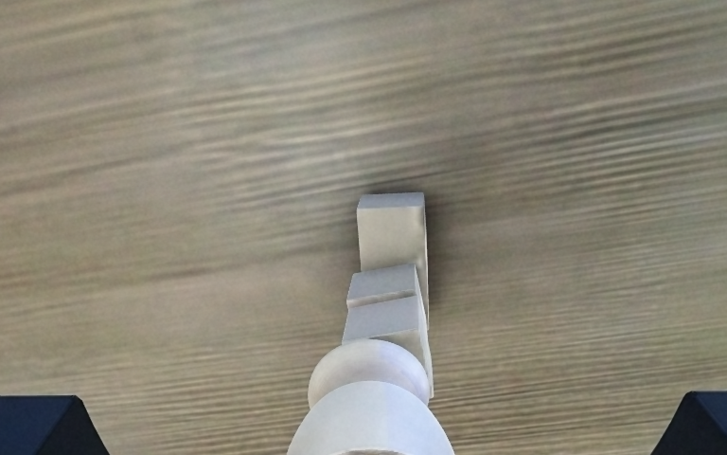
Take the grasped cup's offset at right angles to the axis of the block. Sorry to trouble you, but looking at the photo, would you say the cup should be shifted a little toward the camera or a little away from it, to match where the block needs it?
away
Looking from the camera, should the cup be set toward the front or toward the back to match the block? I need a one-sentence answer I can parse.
It should be set toward the back.
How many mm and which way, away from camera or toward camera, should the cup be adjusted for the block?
1.7 mm away from the camera.
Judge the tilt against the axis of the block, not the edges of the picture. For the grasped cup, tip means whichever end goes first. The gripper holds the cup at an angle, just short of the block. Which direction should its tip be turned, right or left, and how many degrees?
Right, 4 degrees
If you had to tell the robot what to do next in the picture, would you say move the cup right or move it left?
I'd say move it right.
